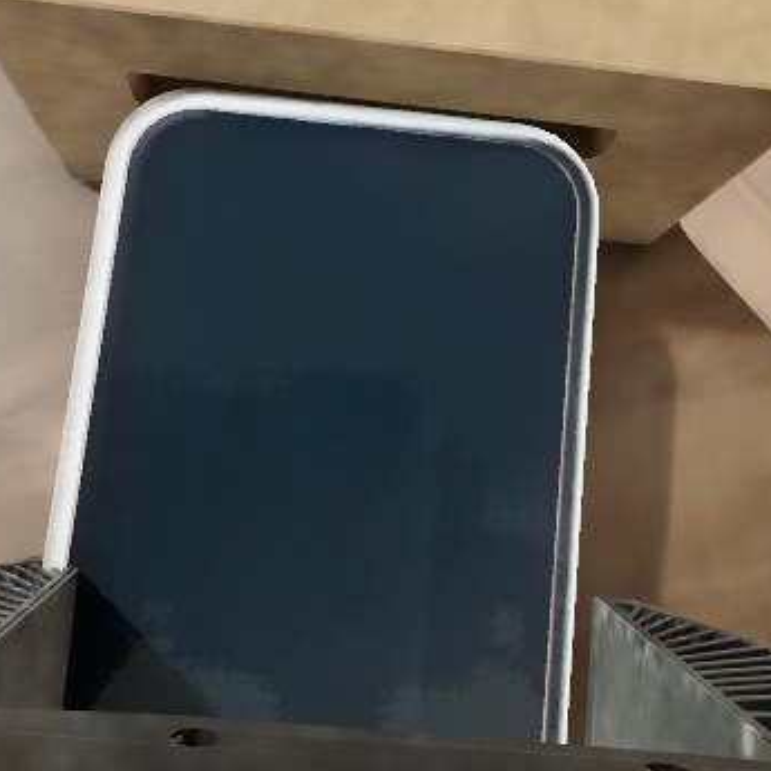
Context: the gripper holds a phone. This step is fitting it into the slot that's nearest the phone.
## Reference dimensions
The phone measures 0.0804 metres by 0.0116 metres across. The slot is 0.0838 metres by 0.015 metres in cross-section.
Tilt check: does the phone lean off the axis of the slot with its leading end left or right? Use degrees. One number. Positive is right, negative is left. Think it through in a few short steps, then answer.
Leading end at [362, 111]
50 mm back along its center line: [329, 414]
If it were straight, that would be at [330, 412]
The difference has a component of 1.0 px left
At about 6.43 px/mm, that's 1.0 / 6.43 = 0.2 mm
Its tail end leans asin(0.2 / 50) = 0° that way
Final answer: 0
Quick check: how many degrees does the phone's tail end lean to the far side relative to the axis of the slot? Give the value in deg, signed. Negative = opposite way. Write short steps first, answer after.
If it were straight, the phone would be seen about 66° from end-on
It's seen about 74° from end-on
Its tail end leans 74 - 66 = 8° to the far side, so its leading end points to the near side
Final answer: 8
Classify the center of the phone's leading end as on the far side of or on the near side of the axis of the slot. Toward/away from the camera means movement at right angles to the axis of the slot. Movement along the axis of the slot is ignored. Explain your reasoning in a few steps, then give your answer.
Leading end at [362, 111], slot at [371, 118]
Gap along the axis ≈ 1.5 mm
Pushed straight in, it lands at [363, 103]
Its miss has a component of 14.1 px to the near side
Scale that way ≈ 2.35 px/mm
Offset = 14.1 / 2.35 = 6.0 mm
Final answer: Near side
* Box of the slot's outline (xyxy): [123, 70, 621, 161]
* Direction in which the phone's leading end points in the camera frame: [0.11, -0.98, 0.18]
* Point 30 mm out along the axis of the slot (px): [353, 285]
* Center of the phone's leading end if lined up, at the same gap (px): [370, 126]
